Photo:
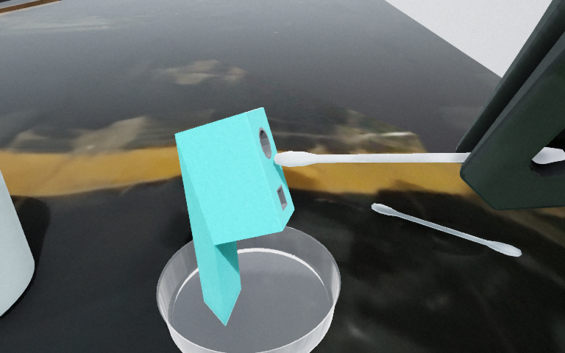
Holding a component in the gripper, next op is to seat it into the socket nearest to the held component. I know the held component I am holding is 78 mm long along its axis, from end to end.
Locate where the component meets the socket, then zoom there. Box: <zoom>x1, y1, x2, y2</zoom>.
<zoom>240, 110, 360, 230</zoom>
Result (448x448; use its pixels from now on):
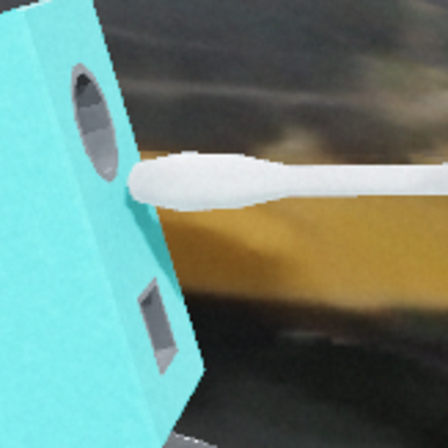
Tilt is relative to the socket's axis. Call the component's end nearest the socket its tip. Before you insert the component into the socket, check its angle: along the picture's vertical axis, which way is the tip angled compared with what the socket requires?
Up
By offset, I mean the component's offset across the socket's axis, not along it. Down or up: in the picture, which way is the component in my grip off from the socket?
down
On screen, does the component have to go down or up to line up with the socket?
Up
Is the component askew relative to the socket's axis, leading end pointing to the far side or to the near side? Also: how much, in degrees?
Far side, 15°
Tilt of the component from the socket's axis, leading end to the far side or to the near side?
Far side
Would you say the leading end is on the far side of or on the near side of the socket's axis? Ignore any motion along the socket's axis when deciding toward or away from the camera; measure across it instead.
Far side
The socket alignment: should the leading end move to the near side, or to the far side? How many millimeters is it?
Near side, 3 mm
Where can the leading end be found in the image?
[127, 182]
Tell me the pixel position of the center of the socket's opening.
[95, 122]
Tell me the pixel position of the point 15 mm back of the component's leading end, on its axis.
[283, 180]
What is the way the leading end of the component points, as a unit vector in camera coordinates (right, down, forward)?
[-0.87, -0.01, 0.48]
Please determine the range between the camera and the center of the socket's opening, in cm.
12.3 cm
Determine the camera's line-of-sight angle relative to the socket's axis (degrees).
73°
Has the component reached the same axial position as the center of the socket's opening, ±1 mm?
Yes
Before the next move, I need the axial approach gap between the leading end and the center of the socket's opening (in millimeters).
0 mm
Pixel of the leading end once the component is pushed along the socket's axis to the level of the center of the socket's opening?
[122, 183]
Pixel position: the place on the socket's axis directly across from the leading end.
[100, 121]
